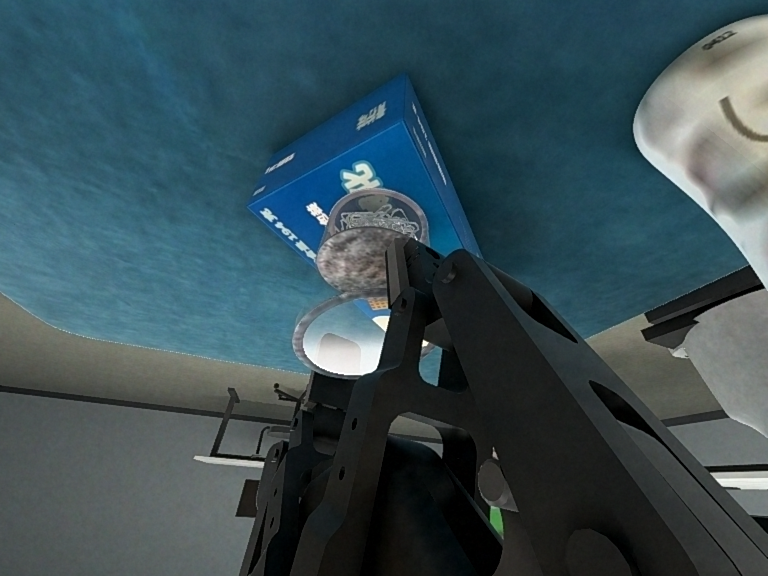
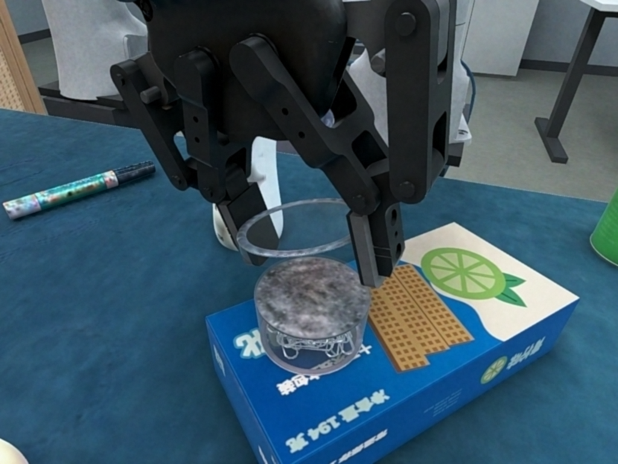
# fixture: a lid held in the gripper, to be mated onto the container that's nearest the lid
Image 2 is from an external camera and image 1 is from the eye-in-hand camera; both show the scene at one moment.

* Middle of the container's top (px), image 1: (373, 270)
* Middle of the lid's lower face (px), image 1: (368, 330)
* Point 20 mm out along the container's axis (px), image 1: (370, 303)
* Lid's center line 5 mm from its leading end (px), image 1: (370, 340)
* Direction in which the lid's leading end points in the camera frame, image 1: [-0.15, -0.70, 0.70]
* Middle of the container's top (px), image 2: (312, 293)
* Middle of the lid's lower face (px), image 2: (306, 235)
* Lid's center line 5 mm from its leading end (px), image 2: (304, 224)
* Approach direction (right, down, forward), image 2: [-0.02, 0.81, 0.59]
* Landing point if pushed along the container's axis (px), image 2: (305, 291)
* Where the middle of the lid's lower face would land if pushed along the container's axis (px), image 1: (375, 265)

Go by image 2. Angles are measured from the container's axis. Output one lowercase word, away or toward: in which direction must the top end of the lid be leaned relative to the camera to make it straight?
toward

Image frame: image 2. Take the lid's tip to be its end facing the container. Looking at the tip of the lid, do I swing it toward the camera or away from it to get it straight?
Away

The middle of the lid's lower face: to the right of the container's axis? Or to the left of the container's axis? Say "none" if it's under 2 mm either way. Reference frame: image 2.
Left

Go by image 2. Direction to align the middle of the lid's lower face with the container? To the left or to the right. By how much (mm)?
Right, 3.8 mm

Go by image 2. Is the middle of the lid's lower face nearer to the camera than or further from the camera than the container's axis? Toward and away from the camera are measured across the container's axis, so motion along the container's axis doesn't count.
Further

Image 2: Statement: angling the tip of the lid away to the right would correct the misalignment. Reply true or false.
false

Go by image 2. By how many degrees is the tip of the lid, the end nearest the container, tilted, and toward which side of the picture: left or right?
10° to the right

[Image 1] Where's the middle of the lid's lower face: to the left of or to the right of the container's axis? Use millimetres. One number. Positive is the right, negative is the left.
0.6
